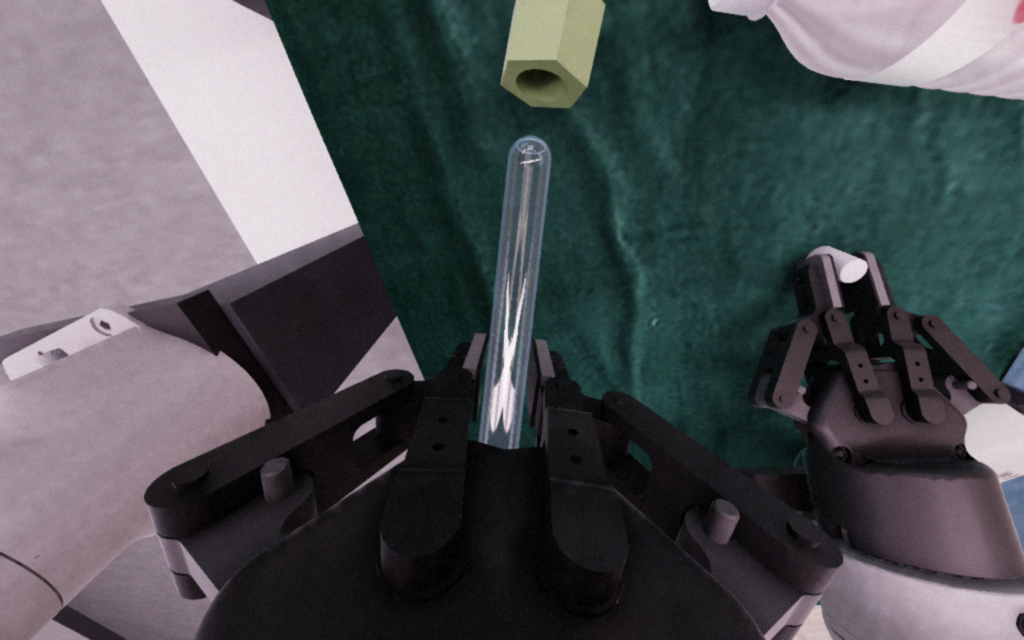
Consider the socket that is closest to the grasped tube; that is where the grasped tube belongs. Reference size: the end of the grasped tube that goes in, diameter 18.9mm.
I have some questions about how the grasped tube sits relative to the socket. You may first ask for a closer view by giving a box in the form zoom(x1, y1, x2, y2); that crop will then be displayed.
zoom(390, 0, 710, 320)
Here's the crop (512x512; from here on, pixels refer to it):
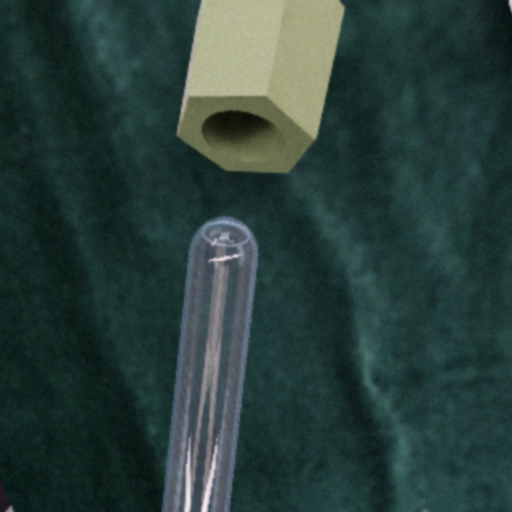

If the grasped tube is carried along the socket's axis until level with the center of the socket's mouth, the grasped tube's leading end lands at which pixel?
[244, 134]

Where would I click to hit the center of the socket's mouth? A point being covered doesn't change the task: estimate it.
[243, 138]

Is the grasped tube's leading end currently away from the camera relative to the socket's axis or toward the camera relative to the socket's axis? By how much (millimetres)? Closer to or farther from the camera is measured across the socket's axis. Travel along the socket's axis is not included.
toward, 1.7 mm

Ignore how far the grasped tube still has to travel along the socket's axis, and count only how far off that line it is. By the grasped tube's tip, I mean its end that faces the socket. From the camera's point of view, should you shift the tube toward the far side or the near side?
The far side

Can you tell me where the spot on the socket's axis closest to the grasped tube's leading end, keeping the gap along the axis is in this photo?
[226, 223]

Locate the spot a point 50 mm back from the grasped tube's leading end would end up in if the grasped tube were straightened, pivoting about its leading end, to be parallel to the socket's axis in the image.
[191, 404]

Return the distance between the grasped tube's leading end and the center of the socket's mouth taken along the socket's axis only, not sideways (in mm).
21.8 mm

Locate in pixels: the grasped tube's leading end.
[227, 221]

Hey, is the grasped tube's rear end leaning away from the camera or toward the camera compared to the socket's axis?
toward

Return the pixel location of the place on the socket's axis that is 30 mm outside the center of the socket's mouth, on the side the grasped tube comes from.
[220, 254]

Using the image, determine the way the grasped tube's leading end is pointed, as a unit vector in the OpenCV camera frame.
[0.11, -0.99, -0.06]

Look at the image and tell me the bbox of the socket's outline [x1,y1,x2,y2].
[201, 110, 285, 162]

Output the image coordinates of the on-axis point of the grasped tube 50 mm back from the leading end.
[207, 405]
